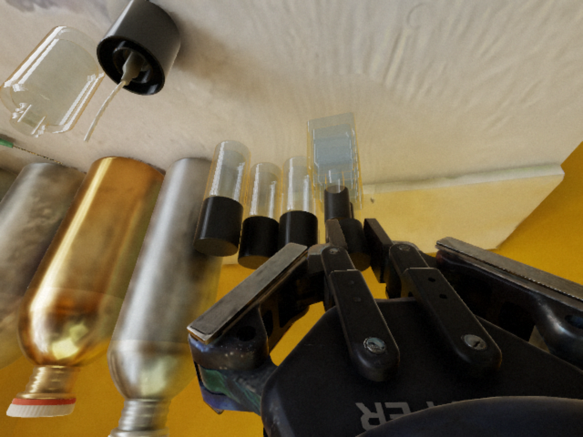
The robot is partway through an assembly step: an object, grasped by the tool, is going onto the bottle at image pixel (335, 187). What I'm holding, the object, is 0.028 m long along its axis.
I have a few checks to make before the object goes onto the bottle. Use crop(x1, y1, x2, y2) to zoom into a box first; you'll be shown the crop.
crop(270, 150, 430, 310)
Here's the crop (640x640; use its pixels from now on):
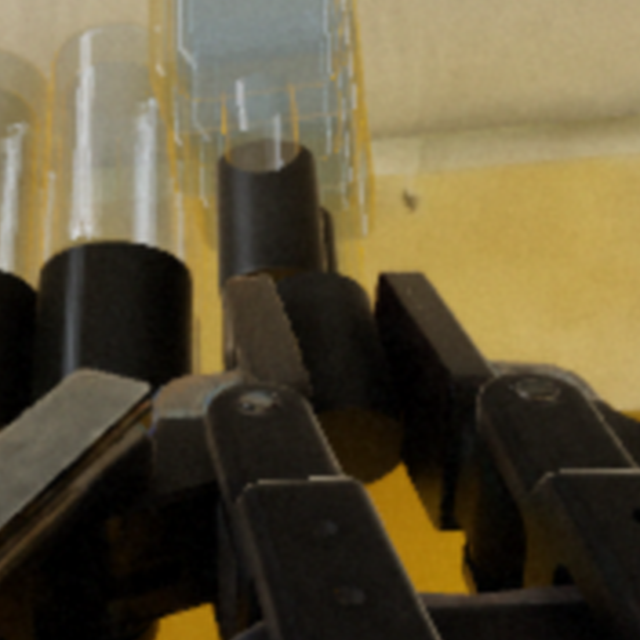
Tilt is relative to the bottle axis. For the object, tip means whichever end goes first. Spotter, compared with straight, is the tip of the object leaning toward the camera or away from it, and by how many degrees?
Away from the camera, 16°
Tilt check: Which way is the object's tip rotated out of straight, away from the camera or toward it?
The tip is rotated 16° away from the camera.
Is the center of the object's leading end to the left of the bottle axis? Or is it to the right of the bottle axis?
right
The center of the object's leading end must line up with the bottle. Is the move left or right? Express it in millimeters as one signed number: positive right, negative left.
-6.0
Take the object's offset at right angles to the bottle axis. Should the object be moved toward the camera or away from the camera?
toward the camera
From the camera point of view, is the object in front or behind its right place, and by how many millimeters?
Behind, 6.5 mm
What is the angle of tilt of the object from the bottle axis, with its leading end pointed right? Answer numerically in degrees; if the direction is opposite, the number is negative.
-6
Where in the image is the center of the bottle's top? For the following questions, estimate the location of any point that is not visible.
(261, 150)
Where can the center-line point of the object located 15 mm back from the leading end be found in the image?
(326, 386)
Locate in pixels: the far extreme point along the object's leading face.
(314, 355)
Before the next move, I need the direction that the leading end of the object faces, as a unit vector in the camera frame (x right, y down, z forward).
[-0.01, -0.68, 0.74]
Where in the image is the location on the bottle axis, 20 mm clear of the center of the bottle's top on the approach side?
(267, 252)
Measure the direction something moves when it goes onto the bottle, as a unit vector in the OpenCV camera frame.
[0.03, -0.86, 0.51]
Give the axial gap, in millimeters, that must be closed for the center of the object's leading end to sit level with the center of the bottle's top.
28.4 mm
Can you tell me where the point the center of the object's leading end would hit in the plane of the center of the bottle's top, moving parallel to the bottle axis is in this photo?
(298, 170)
